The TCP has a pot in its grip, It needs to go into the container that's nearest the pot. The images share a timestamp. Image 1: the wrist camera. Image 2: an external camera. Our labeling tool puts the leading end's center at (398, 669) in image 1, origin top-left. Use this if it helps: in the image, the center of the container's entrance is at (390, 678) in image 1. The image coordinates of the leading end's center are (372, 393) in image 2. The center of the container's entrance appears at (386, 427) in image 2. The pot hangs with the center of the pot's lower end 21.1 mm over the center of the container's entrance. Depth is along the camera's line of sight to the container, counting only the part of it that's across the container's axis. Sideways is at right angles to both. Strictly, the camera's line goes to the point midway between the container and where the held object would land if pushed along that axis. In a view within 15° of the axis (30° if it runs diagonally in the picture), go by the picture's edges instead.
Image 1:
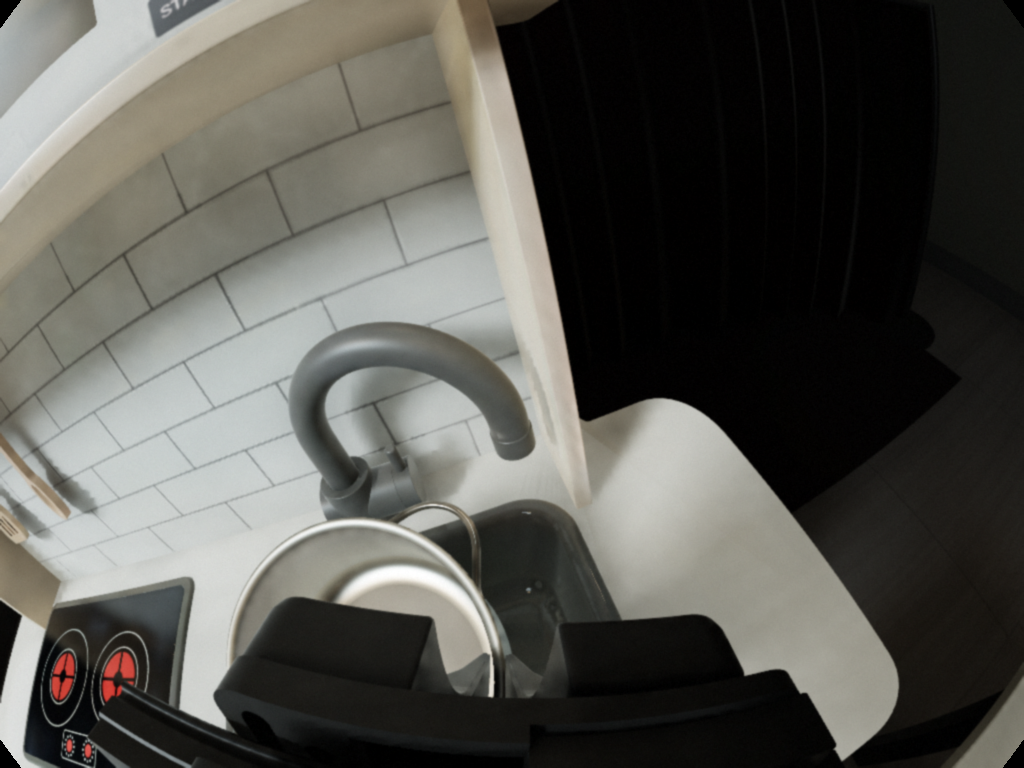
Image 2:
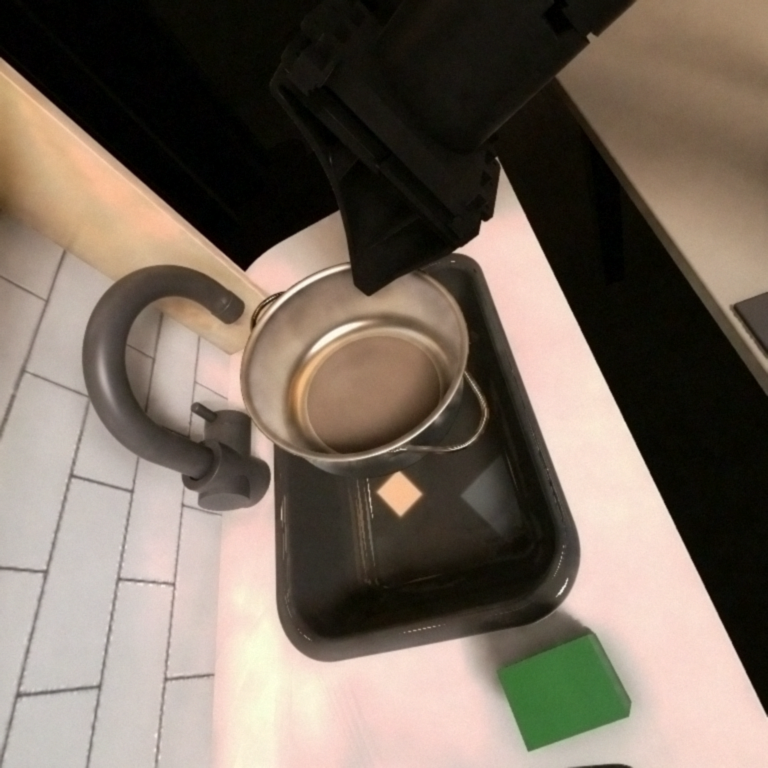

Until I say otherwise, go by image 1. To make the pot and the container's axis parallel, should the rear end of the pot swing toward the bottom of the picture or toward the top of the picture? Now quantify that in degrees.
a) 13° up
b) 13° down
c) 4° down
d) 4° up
a
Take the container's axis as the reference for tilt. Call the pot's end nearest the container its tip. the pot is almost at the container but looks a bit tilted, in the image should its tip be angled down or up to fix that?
its tip should be angled down.
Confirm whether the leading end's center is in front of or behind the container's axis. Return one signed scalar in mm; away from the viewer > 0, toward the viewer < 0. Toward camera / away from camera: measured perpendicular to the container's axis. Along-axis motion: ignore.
-13.5
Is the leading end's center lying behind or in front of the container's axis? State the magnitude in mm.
in front, 13.5 mm
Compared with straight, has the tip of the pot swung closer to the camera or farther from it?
farther
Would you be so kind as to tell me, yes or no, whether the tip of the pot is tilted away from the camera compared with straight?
Yes
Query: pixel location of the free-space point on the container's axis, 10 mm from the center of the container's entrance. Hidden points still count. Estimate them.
(381, 674)
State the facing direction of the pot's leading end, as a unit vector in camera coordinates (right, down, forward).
[0.18, 0.58, 0.79]
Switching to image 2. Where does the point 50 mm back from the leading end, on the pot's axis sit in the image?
(350, 349)
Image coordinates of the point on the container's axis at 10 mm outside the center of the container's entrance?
(379, 422)
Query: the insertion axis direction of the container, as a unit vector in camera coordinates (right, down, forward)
[0.45, 0.42, 0.79]
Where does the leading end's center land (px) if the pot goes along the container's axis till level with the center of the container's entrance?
(387, 406)
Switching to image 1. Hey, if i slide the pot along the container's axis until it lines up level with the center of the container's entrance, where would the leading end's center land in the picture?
(416, 678)
